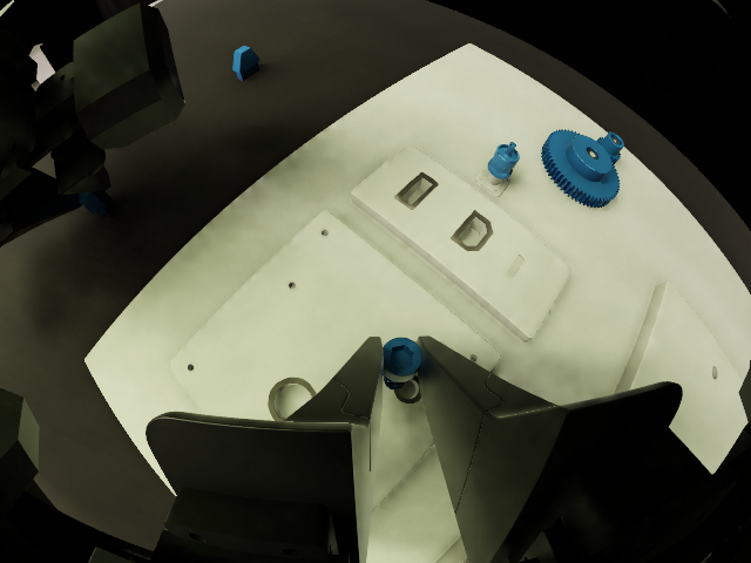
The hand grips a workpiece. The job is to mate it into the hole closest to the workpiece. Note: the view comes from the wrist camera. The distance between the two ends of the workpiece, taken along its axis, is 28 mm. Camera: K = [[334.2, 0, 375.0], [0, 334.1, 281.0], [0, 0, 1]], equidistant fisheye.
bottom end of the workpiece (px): (394, 379)
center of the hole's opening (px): (408, 388)
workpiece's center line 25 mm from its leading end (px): (400, 359)
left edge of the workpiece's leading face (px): (383, 379)
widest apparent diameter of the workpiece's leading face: 22 px
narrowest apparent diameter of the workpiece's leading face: 20 px
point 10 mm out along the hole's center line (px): (412, 387)
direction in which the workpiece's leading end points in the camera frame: [-0.03, 0.53, 0.85]
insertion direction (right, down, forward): [-0.05, 0.35, 0.94]

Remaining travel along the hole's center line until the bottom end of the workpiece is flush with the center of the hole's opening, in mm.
Hard to tell when looking along the axis: roughly 9 to 24 mm. A look from the side would settle it.
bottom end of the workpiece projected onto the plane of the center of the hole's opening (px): (391, 381)
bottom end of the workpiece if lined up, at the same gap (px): (413, 387)
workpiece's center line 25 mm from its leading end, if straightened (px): (402, 374)

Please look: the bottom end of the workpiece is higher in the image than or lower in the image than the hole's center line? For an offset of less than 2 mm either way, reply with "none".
higher

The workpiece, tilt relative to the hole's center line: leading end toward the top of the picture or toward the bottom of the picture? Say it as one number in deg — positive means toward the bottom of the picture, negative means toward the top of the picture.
+12
